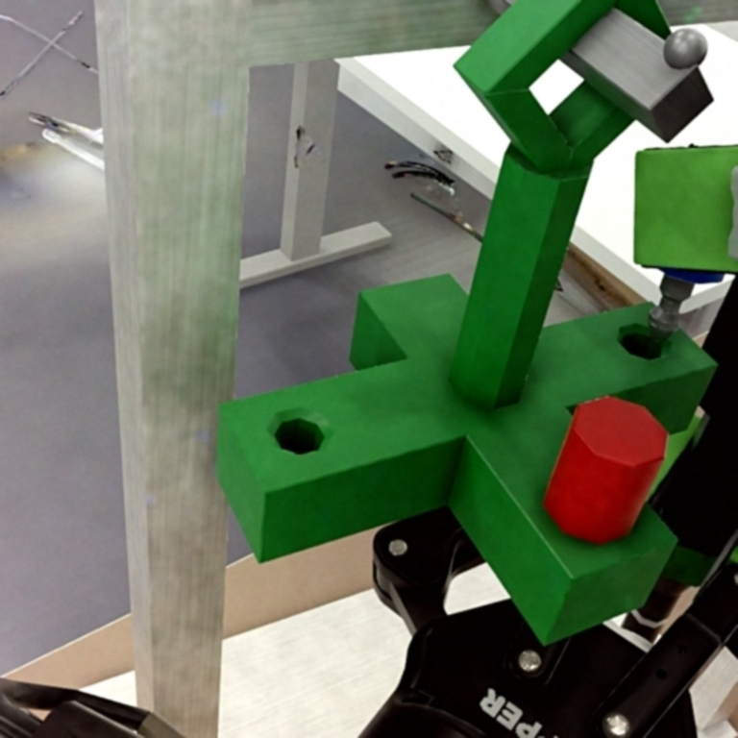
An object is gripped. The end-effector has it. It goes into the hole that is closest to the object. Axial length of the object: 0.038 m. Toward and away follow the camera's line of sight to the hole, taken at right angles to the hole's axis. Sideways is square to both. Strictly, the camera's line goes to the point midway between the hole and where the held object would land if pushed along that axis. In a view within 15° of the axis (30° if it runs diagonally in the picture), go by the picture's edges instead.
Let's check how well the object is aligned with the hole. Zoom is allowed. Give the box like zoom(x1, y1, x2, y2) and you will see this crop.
zoom(590, 230, 730, 370)
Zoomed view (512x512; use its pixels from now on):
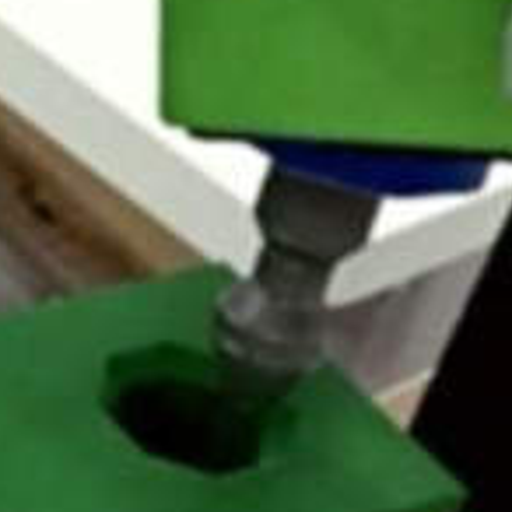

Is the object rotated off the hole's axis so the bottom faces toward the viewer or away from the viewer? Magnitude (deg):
13 deg toward

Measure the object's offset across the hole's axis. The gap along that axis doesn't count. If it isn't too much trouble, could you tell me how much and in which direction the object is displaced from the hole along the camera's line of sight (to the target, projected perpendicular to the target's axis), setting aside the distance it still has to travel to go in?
1 mm toward the camera
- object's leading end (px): (245, 398)
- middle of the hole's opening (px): (197, 408)
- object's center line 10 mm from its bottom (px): (300, 250)
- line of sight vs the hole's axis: 54 deg
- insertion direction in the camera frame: [-0.12, 0.74, 0.66]
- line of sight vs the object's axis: 68 deg
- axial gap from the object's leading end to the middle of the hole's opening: 3 mm
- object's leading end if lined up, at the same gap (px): (210, 375)
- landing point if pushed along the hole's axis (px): (232, 431)
